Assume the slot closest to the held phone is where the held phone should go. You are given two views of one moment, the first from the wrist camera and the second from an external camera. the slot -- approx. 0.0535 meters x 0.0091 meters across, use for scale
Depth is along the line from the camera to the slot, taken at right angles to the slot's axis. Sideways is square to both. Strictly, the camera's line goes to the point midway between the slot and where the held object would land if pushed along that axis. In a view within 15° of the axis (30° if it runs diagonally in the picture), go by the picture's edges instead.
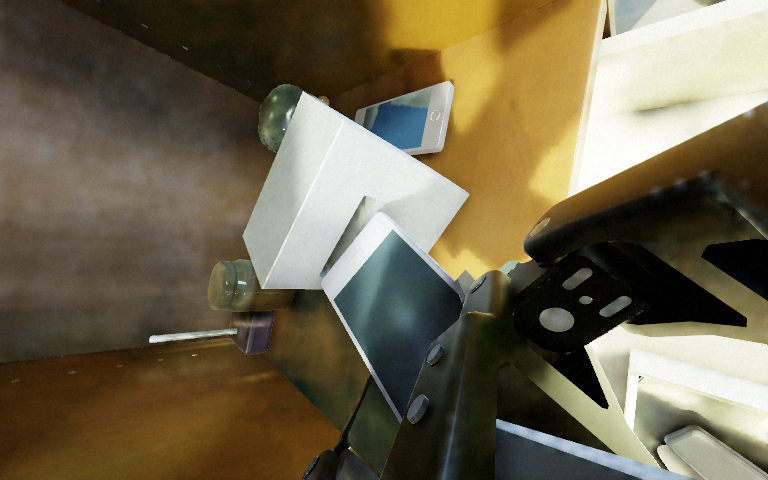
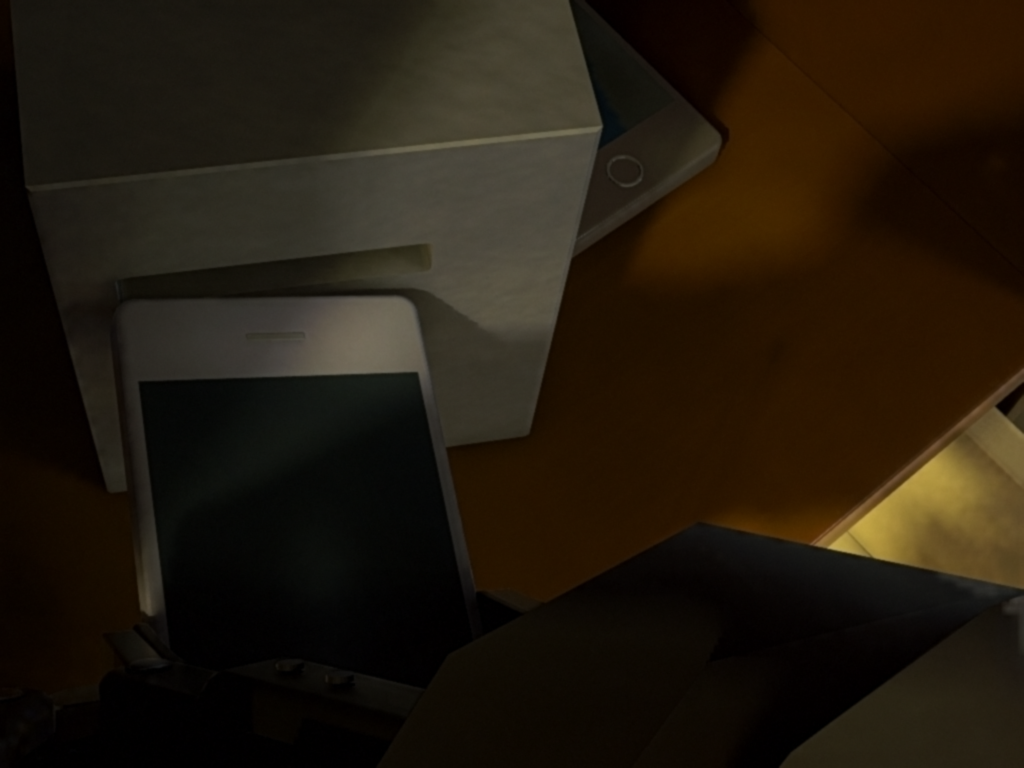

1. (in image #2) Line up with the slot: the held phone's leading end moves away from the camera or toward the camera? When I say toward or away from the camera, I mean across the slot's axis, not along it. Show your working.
Image #2: leading end at (265, 305), slot at (277, 274)
Image #1: leading end at (352, 247), slot at (346, 239)
Let g be the gap along the axis, d the offset away from image #2's camera, and s the offset to the right in image #2
s ≈ -2.7 mm
In image #2 it looks 4.8 mm out along the axis: 0.85 g + 0.52 d = 4.8
In image #1 it looks -0.2 mm across the axis (right is positive): 0.57 d + 0.82 s = -0.2
Solving: g = 3.5 mm, d = 3.5 mm
=> Toward

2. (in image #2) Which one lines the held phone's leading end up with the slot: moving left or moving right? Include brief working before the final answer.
Leading end at (265, 305), slot at (277, 274)
Gap along the axis ≈ 3.5 mm
Pushed straight in, it lands at (263, 287)
Its miss has a component of 16.1 px left
Scale that way ≈ 5.9 px/mm
Offset = 16.1 / 5.9 = 2.7 mm
=> Right

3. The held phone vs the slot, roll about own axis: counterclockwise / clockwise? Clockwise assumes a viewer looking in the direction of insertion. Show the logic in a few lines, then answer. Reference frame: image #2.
Across its leading end, its midline runs from (116, 306) to (405, 304)
Matched to the slot, that would run from (116, 324) to (411, 286)
So it's rolled about 13° clockwise
=> Clockwise
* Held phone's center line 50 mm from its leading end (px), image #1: (406, 316)
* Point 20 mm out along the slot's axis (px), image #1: (364, 262)
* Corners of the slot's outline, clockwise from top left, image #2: (114, 279), (433, 242), (430, 270), (120, 307)
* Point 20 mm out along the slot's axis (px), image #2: (293, 377)
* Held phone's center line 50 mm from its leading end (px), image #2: (310, 574)
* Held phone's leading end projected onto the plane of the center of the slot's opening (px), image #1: (349, 244)

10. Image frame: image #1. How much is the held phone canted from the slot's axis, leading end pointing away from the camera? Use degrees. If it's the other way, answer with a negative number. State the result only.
0
